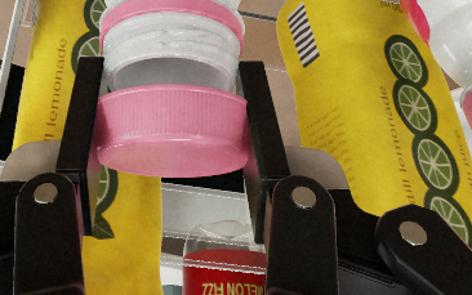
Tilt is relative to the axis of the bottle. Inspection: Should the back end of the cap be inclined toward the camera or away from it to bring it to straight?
The back end should be inclined 6.1° toward the camera.

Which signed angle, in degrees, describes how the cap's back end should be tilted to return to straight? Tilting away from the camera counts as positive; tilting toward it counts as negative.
-6.1°
